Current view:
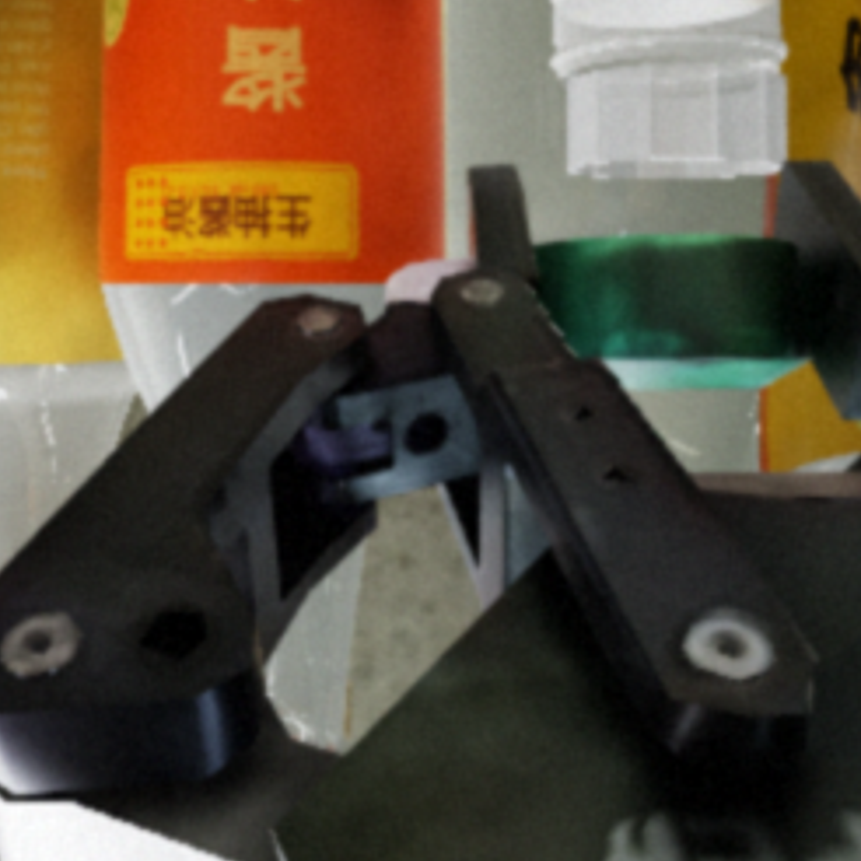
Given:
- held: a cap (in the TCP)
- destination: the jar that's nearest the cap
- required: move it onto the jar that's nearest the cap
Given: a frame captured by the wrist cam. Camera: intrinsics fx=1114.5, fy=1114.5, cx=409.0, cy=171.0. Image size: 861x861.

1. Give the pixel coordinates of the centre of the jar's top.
(672, 170)
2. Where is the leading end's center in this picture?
(650, 249)
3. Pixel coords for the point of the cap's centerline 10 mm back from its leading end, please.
(653, 319)
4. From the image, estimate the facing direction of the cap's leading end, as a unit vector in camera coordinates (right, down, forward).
[0.00, -0.98, 0.17]
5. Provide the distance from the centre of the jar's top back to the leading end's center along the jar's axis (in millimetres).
13.7
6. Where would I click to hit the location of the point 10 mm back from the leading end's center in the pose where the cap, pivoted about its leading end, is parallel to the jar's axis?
(652, 319)
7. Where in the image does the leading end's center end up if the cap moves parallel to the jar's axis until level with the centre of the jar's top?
(648, 156)
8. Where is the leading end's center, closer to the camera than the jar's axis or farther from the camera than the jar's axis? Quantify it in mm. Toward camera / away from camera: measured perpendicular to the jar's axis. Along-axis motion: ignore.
Hard to tell from this view: probably between 46.0 mm closer and 20.0 mm closer. I'd look again from closer, or from another side.
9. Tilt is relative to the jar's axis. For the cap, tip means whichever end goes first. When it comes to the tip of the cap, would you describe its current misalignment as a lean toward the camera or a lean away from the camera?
Away
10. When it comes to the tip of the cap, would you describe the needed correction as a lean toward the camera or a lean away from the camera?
Toward
